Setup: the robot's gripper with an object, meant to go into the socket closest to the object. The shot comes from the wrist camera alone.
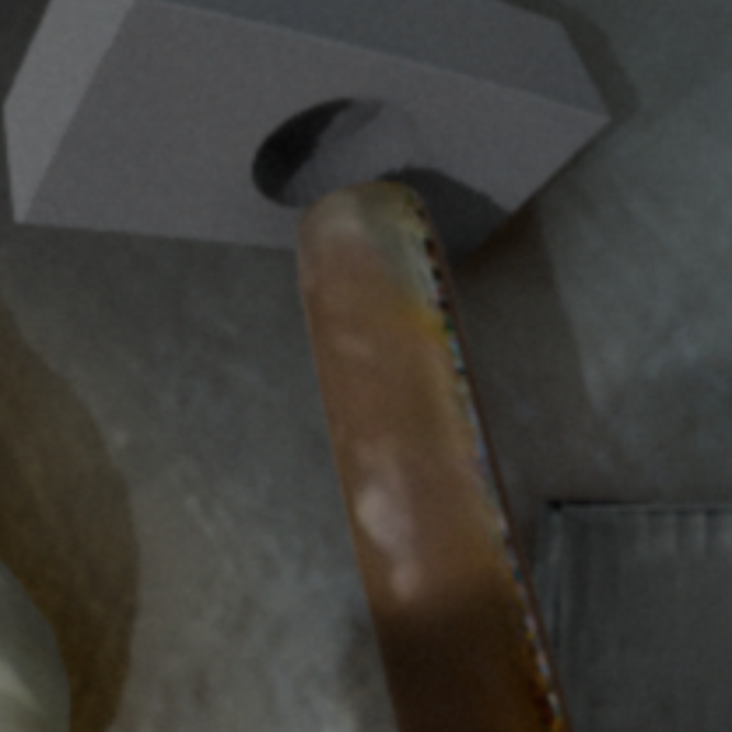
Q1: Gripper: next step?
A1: Swing the object's rear end 5° to the right and 2° toward the viewer, pivoting on its leading end. Shift the object 9.5 mm toward the viewer. Then push it straight in.
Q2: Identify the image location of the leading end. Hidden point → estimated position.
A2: (358, 209)
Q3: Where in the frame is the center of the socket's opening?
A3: (336, 156)
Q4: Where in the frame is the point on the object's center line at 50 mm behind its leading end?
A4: (418, 453)
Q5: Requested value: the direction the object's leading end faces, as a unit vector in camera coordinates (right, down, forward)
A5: [-0.26, -0.90, 0.34]
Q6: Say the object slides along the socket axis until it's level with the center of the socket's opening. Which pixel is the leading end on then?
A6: (348, 182)
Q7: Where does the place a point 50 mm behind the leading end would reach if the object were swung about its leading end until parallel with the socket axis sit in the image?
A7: (440, 443)
